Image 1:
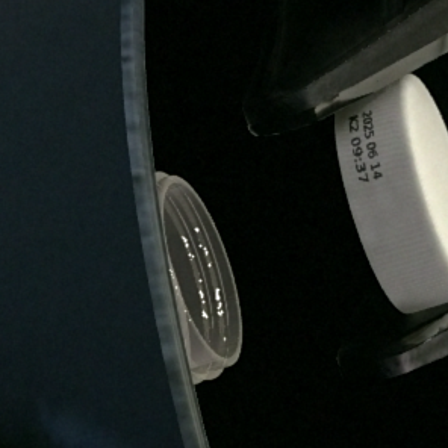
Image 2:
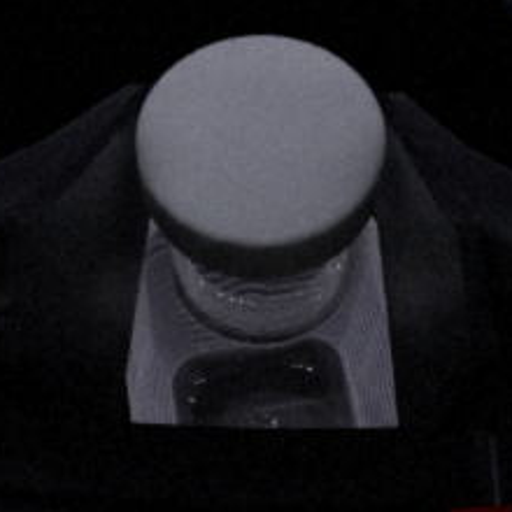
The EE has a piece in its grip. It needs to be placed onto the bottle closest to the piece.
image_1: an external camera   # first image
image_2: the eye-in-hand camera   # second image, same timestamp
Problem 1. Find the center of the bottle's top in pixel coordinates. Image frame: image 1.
[203, 270]

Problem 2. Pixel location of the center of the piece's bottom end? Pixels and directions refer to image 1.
[376, 203]

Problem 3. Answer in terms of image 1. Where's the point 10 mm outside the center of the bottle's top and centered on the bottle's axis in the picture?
[255, 253]

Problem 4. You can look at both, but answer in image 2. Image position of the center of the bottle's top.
[259, 225]

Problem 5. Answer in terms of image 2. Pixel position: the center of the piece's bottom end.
[261, 170]

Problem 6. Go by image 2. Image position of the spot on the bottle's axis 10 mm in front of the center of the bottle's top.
[258, 203]

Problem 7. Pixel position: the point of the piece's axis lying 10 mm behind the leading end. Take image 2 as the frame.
[260, 138]

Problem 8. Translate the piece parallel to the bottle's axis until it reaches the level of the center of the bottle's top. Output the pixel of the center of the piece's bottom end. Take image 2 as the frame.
[263, 247]

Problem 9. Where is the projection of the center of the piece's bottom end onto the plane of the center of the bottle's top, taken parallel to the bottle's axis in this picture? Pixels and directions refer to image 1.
[206, 256]

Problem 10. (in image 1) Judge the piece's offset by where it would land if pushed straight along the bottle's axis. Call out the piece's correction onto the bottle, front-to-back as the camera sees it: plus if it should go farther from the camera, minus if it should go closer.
-4.5 mm

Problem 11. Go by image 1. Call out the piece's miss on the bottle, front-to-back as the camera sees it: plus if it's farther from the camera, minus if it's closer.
+4.5 mm

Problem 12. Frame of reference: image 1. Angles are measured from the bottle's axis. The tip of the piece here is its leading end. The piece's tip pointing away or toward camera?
away

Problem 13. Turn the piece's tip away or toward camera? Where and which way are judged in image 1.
toward

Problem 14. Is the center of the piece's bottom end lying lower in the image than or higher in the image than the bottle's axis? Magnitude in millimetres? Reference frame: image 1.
Higher, 2.1 mm

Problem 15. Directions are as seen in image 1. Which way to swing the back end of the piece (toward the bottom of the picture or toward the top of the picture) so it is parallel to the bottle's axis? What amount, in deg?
Up, 0.5°
